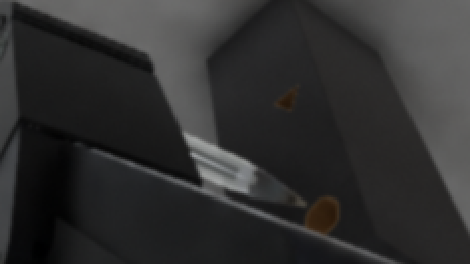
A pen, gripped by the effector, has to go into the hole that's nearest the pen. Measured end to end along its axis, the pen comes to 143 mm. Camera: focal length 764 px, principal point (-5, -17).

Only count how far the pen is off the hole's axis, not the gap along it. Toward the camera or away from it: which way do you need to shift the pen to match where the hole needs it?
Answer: Toward
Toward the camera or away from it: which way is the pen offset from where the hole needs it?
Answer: Away
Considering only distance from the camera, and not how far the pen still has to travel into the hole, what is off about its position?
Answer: It is too far from the camera
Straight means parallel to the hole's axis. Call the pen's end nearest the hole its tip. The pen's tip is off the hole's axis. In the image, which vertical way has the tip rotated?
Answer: Up
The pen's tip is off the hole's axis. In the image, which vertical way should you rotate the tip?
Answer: Down
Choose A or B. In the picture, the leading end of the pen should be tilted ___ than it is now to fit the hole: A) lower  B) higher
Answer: A
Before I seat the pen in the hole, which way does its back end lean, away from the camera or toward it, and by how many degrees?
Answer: Away from the camera, by 7 degrees.
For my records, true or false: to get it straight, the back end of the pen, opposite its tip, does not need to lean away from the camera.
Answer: True
